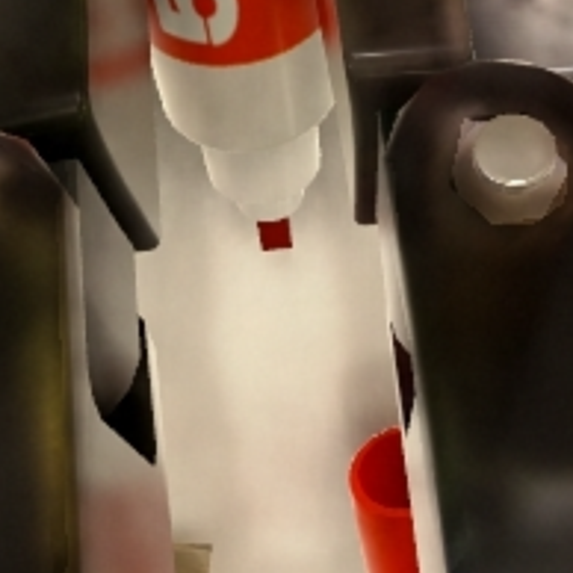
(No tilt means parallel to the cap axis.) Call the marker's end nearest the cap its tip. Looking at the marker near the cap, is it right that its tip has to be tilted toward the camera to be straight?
Yes
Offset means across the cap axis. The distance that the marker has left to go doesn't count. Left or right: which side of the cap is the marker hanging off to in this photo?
left
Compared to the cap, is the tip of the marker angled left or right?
Left.
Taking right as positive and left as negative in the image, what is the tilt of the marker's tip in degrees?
-6°
